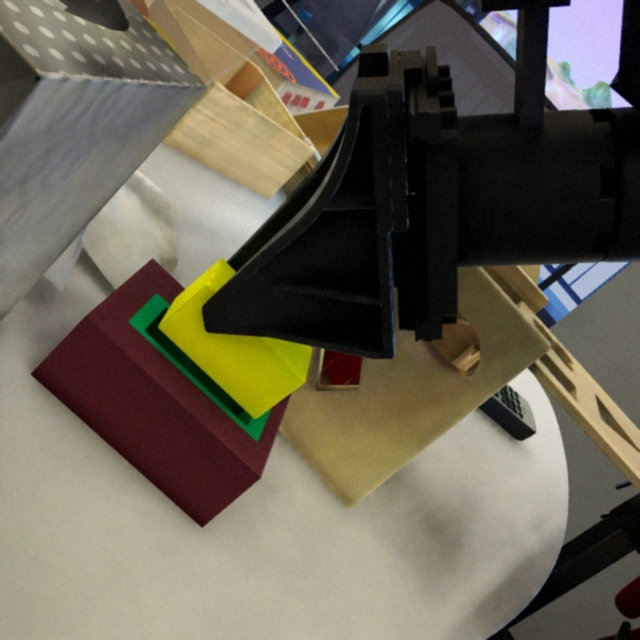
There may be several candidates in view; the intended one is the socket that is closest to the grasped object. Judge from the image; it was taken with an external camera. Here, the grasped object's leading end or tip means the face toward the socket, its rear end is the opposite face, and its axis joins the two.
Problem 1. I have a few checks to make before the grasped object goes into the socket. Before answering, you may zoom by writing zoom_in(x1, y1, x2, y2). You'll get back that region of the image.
zoom_in(100, 280, 320, 500)
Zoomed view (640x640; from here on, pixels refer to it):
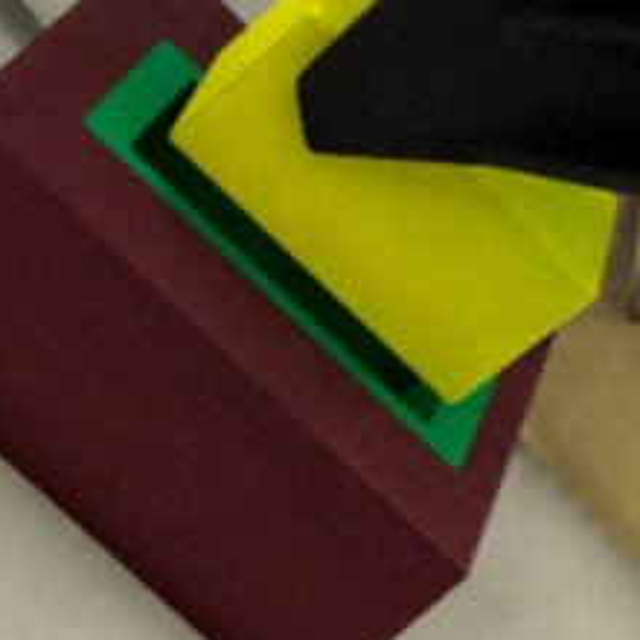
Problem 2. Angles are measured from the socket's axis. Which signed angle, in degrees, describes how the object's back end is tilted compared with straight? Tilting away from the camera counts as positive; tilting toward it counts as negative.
-2.7°
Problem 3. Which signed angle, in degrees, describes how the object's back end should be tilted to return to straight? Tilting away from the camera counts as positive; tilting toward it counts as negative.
+2.7°
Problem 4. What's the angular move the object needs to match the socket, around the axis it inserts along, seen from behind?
5.4 degrees clockwise
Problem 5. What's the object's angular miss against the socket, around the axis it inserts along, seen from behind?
5.4 degrees counterclockwise
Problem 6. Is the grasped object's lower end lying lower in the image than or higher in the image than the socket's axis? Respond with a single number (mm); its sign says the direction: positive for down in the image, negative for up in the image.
0.5
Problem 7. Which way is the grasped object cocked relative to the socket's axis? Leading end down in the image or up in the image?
up
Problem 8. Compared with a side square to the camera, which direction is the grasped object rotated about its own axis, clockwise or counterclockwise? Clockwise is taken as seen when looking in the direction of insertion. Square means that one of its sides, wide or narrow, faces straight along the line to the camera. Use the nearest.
counterclockwise
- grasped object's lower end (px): x=332, y=228
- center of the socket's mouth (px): x=307, y=247
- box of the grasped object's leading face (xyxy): [164, 53, 481, 409]
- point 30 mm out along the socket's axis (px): x=439, y=122
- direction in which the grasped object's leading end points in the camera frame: [-0.73, 0.57, 0.36]
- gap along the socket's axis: 5.3 mm
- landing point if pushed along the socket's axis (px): x=309, y=250
